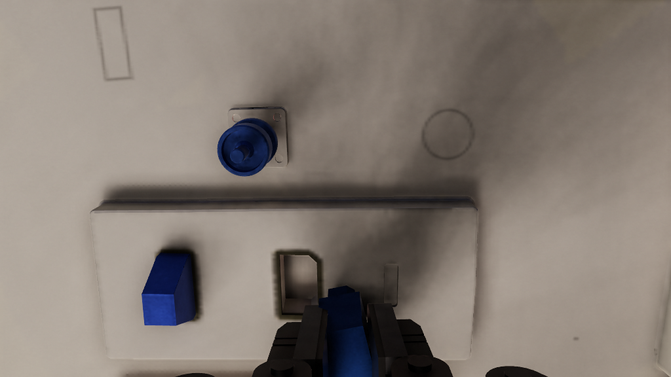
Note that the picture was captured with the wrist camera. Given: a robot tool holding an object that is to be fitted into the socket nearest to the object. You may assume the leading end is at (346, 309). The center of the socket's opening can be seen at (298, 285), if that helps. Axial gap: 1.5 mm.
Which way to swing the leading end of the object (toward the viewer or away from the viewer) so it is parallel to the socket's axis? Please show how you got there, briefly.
Leading end at (346, 309)
20 mm back along its center line: (348, 349)
If it were straight, that would be at (346, 343)
The difference has a component of 6.7 px away from the viewer
At about 3.33 px/mm, that's 6.7 / 3.33 = 2.0 mm
Its tail end leans asin(2.0 / 20) = 6° that way, so its leading end points toward the viewer
Answer: away

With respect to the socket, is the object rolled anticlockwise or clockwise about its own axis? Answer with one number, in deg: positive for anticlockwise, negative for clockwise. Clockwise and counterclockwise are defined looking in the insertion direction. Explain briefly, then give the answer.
Across its leading end, its midline runs from (333, 312) to (359, 307)
Matched to the socket, that would run from (333, 309) to (359, 309)
So it's rolled about 12° anticlockwise
Answer: 12

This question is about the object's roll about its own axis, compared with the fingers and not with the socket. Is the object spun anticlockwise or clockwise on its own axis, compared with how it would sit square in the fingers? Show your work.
Across its leading end, its midline runs from (333, 312) to (359, 307)
Square in the fingers, that would run from (333, 310) to (359, 309)
So it's rolled about 11° anticlockwise
Answer: anticlockwise

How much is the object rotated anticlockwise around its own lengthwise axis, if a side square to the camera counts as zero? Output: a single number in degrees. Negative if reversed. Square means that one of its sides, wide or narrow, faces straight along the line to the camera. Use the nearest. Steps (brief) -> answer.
Across its leading end, its midline runs from (333, 312) to (359, 307)
Square to the camera, that would run from (333, 310) to (359, 309)
So it's rolled about 10° anticlockwise
Answer: 10

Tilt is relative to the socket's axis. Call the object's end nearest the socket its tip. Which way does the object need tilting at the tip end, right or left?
Right

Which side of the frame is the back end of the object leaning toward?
Right

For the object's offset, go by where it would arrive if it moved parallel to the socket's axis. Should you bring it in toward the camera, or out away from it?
In toward the camera

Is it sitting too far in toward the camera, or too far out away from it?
Too far out away from it
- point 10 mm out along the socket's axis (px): (295, 299)
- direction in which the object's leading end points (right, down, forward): [0.00, -0.33, 0.94]
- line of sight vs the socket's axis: 24°
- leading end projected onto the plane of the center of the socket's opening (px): (346, 307)
